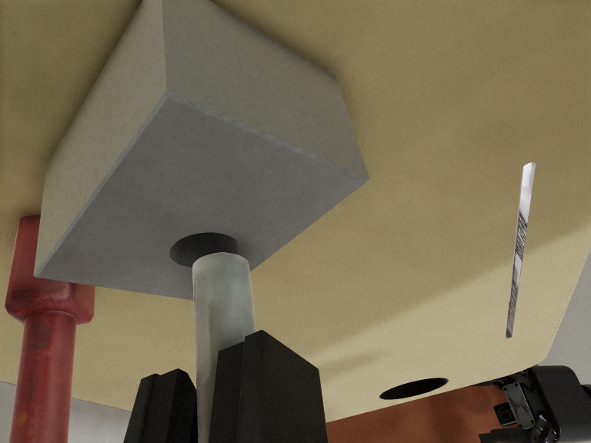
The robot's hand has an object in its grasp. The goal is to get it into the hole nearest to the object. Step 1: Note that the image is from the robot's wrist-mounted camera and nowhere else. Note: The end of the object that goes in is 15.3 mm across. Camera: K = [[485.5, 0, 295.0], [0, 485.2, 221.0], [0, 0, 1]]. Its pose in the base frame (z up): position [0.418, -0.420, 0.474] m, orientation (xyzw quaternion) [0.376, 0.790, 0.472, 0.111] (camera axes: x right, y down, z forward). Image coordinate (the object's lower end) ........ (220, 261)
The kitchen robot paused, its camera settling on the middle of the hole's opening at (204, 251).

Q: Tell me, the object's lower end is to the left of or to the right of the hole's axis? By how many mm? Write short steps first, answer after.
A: Leading end at (220, 261), hole at (204, 251)
Gap along the axis ≈ 2.6 mm
Pushed straight in, it lands at (219, 253)
Its miss has a component of 14.5 px to the right
Scale that way ≈ 3.76 px/mm
Offset = 14.5 / 3.76 = 3.9 mm
=> right, 3.9 mm
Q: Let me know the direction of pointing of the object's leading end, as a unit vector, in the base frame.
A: [-0.04, 0.03, -1.00]
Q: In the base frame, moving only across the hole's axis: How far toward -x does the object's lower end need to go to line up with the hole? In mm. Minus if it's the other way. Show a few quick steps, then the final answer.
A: Move to the right ≈ -3.8 mm, along [-0.64, 0.77, 0.00]
Move away from the viewer ≈ -2.0 mm, along [0.77, 0.64, 0.00]
x: -3.8 × -0.64 + -2.0 × 0.77 = 0.9 mm
=> -0.9
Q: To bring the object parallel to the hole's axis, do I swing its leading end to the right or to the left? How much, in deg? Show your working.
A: Leading end at (220, 261)
20 mm back along its center line: (224, 332)
If it were straight, that would be at (228, 331)
The difference has a component of 3.7 px to the left
At about 4.09 px/mm, that's 3.7 / 4.09 = 0.9 mm
Its rear end leans asin(0.9 / 20) = 3° that way, so its leading end points to the right
=> left, 3°
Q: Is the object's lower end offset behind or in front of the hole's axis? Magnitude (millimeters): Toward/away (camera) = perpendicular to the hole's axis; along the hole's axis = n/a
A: behind, 2.0 mm
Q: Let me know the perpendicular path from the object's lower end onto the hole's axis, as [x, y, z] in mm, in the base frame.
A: [0.9, -4.3, 0.0]
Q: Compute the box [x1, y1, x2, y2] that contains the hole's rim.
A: [169, 232, 239, 267]
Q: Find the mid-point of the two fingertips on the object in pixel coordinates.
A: (228, 386)
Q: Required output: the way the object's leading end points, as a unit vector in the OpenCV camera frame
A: [-0.13, -0.84, 0.53]
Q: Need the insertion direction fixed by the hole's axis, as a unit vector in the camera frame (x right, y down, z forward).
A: [-0.18, -0.83, 0.53]
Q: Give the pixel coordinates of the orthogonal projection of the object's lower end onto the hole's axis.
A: (205, 259)
